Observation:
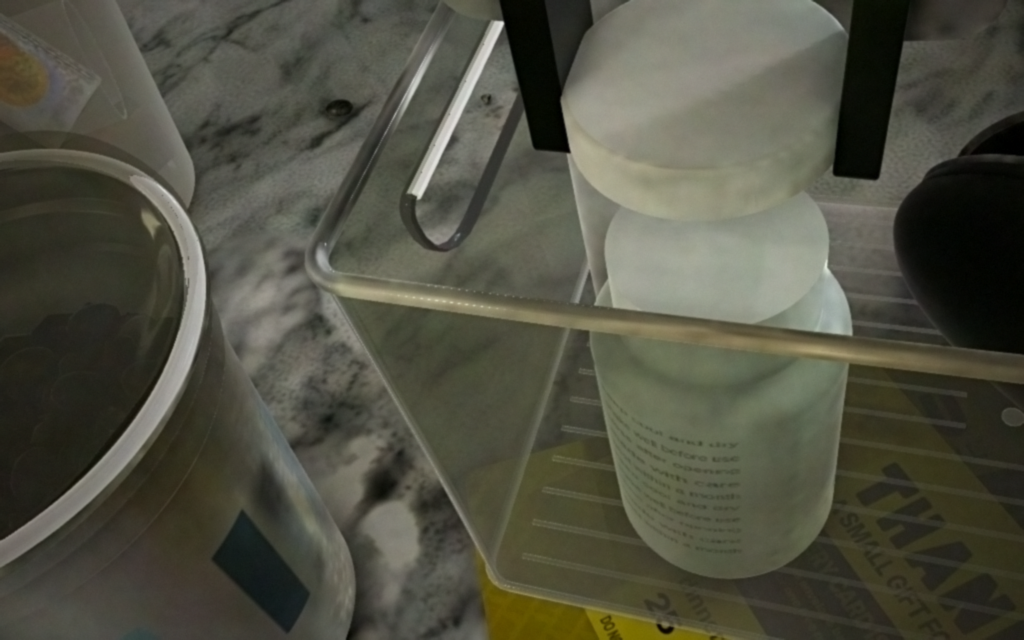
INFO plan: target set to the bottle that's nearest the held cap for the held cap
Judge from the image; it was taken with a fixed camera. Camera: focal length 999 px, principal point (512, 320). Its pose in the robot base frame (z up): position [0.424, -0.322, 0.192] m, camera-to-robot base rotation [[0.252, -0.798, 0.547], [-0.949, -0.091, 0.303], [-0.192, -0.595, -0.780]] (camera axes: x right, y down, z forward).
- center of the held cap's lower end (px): (705, 118)
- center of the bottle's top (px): (714, 240)
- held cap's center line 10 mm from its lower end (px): (703, 71)
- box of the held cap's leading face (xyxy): [568, 28, 850, 222]
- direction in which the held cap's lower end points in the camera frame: [0.19, 0.59, 0.78]
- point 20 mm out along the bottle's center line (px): (710, 162)
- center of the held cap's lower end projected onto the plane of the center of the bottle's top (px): (711, 219)
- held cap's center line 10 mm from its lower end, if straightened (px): (703, 71)

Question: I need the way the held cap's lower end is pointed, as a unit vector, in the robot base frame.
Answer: [0.01, 0.00, -1.00]

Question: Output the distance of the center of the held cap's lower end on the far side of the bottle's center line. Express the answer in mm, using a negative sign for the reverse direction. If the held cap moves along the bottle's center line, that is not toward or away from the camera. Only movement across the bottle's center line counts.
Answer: 5.3

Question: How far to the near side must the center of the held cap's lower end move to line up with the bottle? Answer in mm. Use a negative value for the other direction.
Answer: 5.3

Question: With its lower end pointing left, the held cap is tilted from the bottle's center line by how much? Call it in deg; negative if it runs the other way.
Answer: 0.2

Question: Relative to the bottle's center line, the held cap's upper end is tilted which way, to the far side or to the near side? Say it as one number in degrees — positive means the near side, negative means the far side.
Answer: 0.4

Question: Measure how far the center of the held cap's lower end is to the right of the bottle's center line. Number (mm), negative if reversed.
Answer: -0.4

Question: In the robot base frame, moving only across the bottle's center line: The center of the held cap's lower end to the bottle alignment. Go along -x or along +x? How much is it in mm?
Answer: 5.1 mm -x

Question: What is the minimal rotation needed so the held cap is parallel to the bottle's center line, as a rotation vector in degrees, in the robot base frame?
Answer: [0, 0, 0]
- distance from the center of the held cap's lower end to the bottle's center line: 5.3 mm
